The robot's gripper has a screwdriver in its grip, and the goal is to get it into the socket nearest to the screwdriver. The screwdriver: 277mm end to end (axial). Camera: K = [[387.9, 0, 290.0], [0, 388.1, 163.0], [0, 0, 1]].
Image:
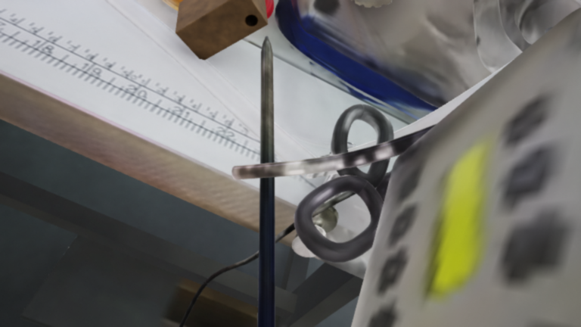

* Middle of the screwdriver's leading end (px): (266,36)
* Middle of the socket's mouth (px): (251,20)
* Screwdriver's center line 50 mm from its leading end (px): (265,111)
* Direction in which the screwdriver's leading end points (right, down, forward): [-0.02, -0.87, 0.48]
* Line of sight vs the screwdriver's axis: 43°
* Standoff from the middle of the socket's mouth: 21.3 mm
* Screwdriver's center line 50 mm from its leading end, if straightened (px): (274,99)
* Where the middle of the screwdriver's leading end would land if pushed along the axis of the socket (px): (264,15)

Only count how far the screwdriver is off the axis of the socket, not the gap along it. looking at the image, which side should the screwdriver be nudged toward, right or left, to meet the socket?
left

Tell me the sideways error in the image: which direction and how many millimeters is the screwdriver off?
Right, 7.6 mm

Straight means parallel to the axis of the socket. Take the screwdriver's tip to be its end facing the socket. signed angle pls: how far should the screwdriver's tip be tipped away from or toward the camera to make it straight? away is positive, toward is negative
+9°

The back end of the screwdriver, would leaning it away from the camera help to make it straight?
No

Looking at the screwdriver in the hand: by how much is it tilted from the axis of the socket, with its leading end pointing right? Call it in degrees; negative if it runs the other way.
5

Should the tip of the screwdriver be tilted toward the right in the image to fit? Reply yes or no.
no

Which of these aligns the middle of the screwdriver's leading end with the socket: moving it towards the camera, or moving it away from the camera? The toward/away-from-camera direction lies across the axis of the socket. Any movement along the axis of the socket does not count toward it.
Away

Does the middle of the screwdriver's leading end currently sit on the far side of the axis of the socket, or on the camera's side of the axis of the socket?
Camera's side
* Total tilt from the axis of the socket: 10°
